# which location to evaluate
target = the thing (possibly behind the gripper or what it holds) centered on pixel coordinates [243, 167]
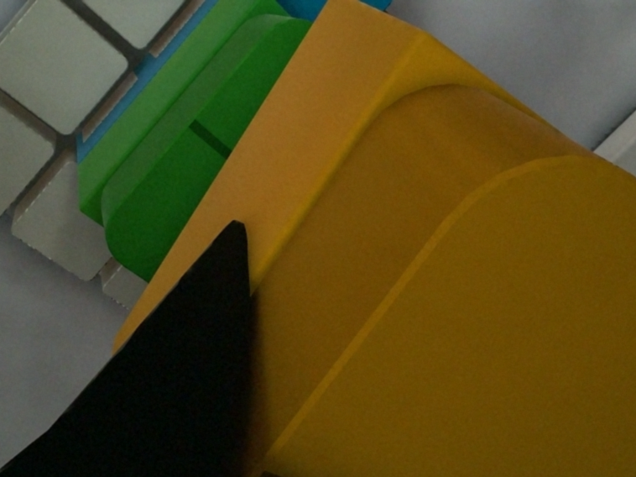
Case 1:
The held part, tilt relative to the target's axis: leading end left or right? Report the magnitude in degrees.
10° right
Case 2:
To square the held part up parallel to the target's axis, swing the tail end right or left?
Right
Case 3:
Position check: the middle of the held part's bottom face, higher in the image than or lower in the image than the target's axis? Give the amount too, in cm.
0.09 cm lower
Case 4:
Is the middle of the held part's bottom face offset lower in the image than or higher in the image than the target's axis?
Lower
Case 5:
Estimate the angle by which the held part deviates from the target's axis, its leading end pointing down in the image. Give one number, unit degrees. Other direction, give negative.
-4
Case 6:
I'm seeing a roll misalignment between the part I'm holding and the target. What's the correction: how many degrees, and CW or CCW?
11° CW
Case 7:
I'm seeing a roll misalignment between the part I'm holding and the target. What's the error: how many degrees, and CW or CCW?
11° CCW
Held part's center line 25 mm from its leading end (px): (329, 312)
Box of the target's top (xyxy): [107, 22, 372, 303]
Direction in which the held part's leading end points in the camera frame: [-0.17, -0.42, 0.89]
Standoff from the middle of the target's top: 3.37 cm
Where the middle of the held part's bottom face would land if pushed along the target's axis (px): (246, 171)
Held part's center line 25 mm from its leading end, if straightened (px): (363, 294)
